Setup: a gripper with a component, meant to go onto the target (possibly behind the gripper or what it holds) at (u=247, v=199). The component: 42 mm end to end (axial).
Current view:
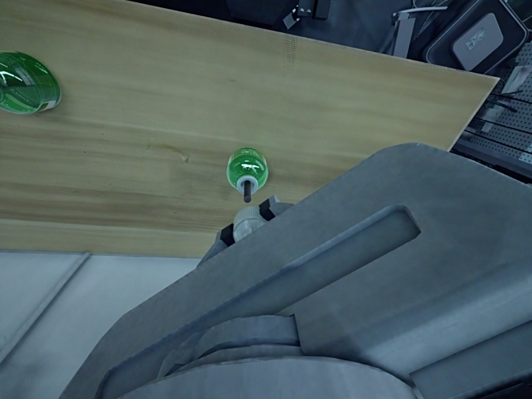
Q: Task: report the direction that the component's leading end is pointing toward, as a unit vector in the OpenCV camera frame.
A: [-0.08, -0.42, 0.91]
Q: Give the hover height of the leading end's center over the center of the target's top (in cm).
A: 2.75
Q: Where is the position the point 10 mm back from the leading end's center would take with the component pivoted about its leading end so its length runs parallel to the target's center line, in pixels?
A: [252, 230]
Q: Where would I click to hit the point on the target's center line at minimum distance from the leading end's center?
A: [247, 219]
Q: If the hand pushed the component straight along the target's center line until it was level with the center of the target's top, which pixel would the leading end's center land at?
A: [251, 202]
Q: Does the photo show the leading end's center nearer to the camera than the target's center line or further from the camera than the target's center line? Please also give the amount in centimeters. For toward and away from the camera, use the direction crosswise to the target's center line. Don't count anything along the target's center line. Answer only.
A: 0.29 cm further
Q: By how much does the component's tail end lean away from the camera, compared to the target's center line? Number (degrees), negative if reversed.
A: -9
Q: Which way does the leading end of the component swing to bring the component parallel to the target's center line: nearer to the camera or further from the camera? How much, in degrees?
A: 9° nearer
